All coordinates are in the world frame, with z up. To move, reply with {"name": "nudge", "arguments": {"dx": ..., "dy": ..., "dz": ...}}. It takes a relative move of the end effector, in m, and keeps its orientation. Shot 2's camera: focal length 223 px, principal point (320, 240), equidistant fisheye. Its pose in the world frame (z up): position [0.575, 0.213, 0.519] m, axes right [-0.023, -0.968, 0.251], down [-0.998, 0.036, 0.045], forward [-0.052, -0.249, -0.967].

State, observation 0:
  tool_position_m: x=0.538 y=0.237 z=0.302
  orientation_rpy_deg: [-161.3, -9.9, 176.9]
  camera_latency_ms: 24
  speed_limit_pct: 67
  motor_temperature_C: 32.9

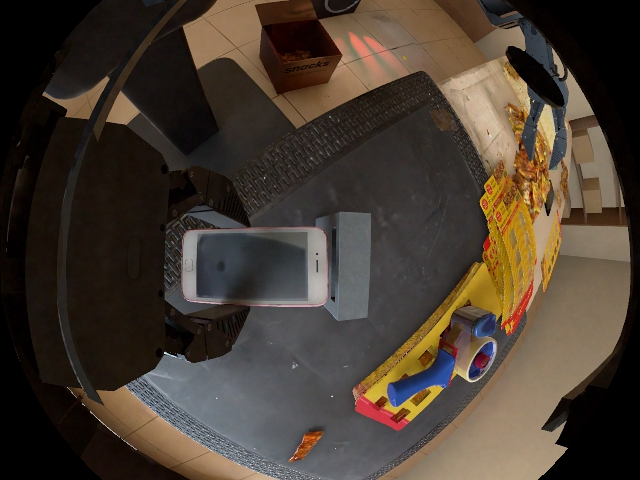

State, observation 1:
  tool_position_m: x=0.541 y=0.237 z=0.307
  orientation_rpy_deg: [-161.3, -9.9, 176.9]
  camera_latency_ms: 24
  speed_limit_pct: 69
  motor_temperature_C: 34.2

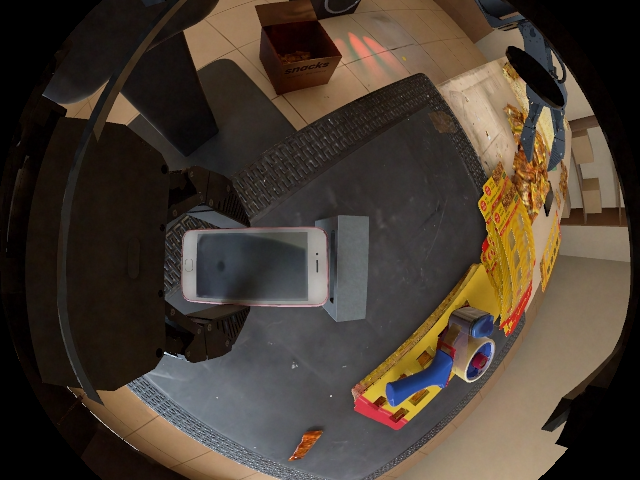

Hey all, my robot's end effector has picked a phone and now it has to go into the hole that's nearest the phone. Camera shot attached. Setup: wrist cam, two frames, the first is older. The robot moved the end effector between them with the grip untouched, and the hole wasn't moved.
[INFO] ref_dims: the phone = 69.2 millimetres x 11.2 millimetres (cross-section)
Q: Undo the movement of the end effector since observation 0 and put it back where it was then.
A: {"name": "nudge", "arguments": {"dx": -0.003, "dy": 0.000, "dz": -0.005}}
